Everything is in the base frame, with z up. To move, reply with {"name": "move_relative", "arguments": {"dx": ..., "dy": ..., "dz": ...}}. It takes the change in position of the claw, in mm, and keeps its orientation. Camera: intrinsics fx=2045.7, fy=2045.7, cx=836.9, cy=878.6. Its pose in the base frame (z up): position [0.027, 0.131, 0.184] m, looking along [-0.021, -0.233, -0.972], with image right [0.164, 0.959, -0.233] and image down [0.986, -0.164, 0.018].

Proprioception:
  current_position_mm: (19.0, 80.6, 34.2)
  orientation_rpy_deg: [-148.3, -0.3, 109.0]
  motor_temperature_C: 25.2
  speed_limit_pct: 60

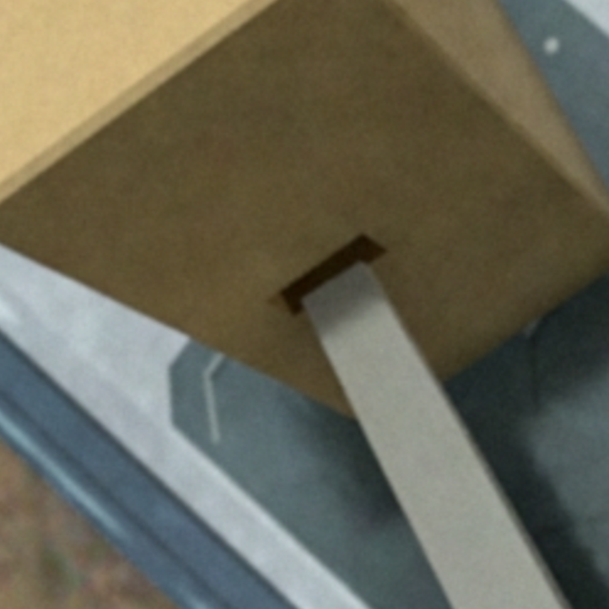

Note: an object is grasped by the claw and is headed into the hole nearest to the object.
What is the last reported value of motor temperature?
25.2 C

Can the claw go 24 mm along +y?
{"name": "move_relative", "arguments": {"dx": 0.0, "dy": 24.0, "dz": 0.0}}

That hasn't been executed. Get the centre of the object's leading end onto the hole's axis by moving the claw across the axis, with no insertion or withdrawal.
{"name": "move_relative", "arguments": {"dx": 0.0, "dy": -0.1, "dz": 0.5}}
